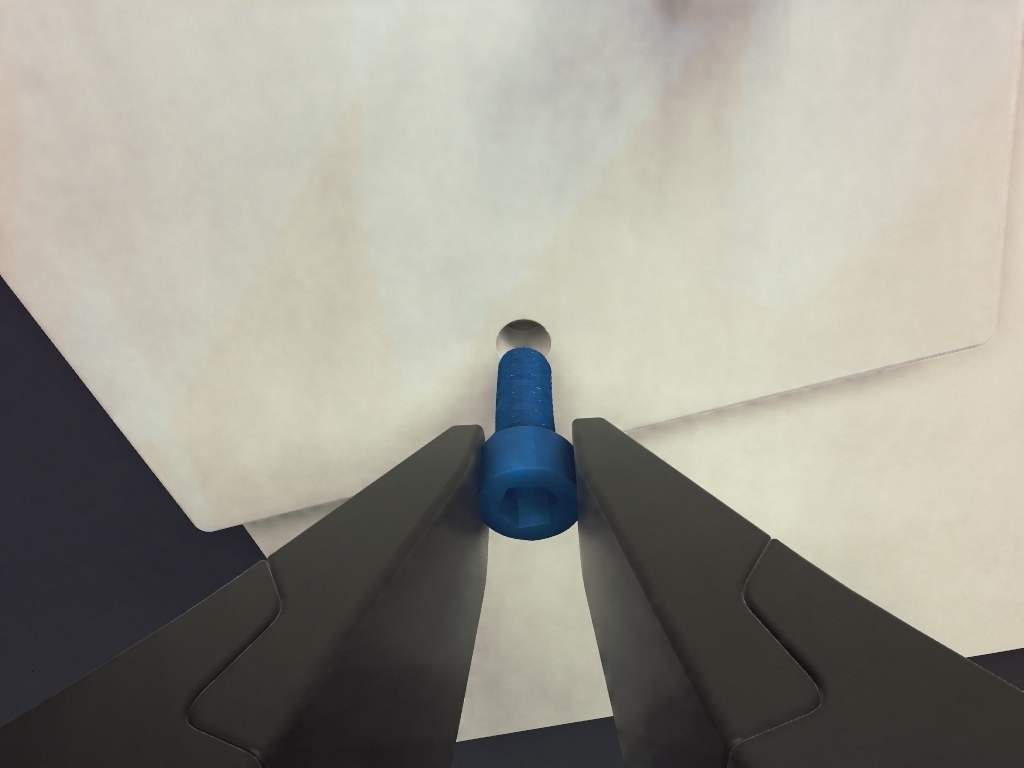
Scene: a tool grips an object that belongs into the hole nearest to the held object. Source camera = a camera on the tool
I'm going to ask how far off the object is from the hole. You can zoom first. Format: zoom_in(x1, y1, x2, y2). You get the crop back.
zoom_in(370, 220, 700, 550)
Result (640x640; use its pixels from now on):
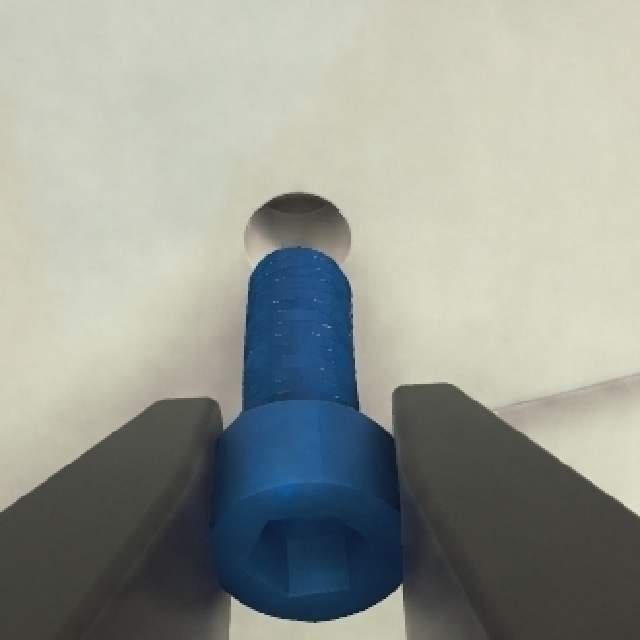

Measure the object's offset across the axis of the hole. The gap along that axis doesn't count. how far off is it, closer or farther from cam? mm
closer, 2 mm

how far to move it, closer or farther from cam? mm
farther, 2 mm

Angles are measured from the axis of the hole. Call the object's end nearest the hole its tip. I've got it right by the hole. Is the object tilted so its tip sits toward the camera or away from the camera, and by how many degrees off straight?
Tip toward the camera, 5°

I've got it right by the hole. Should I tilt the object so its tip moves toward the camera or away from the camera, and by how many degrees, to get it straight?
Tip away from the camera, 5°

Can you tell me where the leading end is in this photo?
(299, 287)

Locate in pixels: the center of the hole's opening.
(297, 241)

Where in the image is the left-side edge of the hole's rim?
(244, 243)

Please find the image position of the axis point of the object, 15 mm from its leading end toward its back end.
(304, 415)

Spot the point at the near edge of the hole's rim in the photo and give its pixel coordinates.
(296, 194)

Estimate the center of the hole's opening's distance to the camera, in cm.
10.5 cm

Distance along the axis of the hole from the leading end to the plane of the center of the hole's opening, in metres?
0.010 m

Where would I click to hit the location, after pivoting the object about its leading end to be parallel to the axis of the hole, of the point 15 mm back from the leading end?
(302, 399)

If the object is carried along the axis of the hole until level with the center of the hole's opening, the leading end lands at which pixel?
(298, 225)

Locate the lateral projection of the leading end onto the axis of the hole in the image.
(298, 304)
